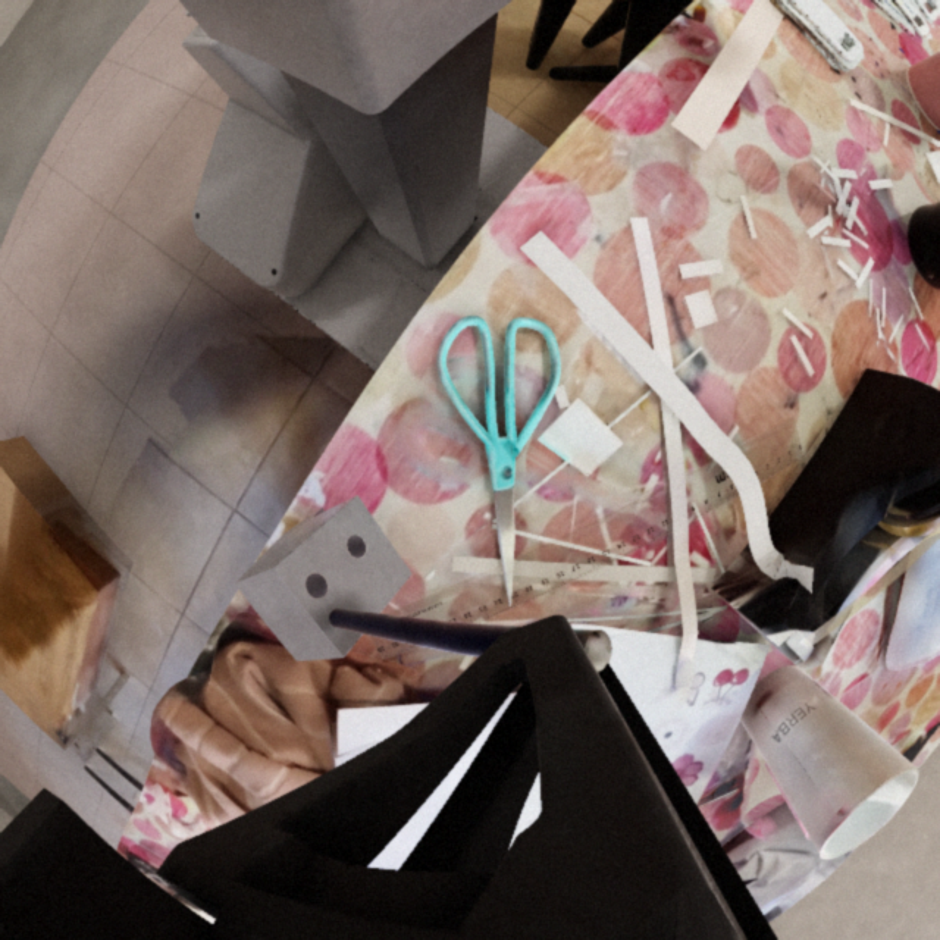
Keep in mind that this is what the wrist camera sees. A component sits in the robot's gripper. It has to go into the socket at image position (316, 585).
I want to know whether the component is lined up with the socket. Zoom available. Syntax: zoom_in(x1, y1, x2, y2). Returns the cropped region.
zoom_in(260, 540, 410, 690)
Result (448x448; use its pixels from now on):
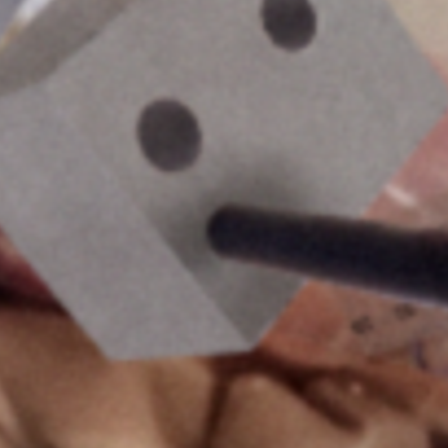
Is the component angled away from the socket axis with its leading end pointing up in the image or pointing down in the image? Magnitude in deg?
up, 7°
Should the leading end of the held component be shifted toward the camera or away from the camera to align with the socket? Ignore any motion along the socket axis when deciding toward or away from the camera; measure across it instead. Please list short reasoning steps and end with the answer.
Leading end at (232, 231), socket at (169, 135)
Gap along the axis ≈ 4.5 mm
Pushed straight in, it lands at (215, 234)
Its miss has a component of 18.4 px away from the camera
Scale that way ≈ 5.73 px/mm
Offset = 18.4 / 5.73 = 3.2 mm
So: toward
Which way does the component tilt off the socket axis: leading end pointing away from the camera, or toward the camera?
away
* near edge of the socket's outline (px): (137, 142)
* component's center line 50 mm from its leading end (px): (391, 260)
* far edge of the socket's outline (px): (200, 128)
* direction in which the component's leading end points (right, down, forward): [-0.59, 0.21, 0.78]
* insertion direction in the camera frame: [-0.75, 0.34, 0.56]
